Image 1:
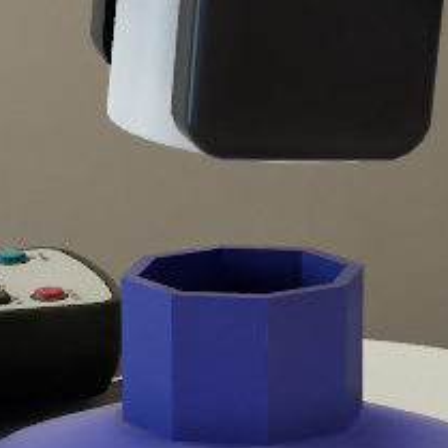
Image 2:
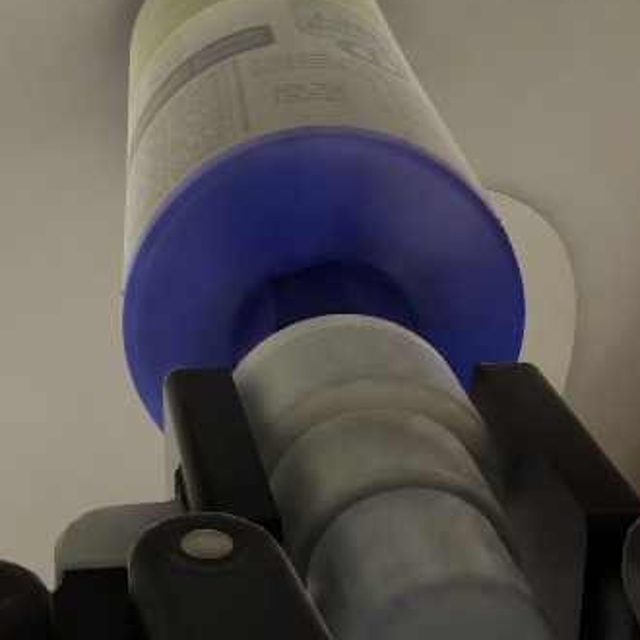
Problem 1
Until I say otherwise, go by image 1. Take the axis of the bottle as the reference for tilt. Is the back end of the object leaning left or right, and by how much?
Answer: Right, 6.7°
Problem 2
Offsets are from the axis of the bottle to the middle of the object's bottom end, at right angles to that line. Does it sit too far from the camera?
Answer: Yes.
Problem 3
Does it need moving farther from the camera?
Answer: No.
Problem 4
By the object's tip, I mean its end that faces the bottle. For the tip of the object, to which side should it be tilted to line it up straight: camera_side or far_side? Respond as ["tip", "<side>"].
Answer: ["tip", "camera_side"]
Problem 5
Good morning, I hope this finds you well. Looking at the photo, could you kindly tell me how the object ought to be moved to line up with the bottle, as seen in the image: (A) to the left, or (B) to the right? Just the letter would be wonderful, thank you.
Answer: A
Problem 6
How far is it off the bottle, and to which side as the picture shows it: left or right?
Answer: 1.6 mm to the right
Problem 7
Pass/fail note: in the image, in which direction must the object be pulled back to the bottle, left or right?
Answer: Left
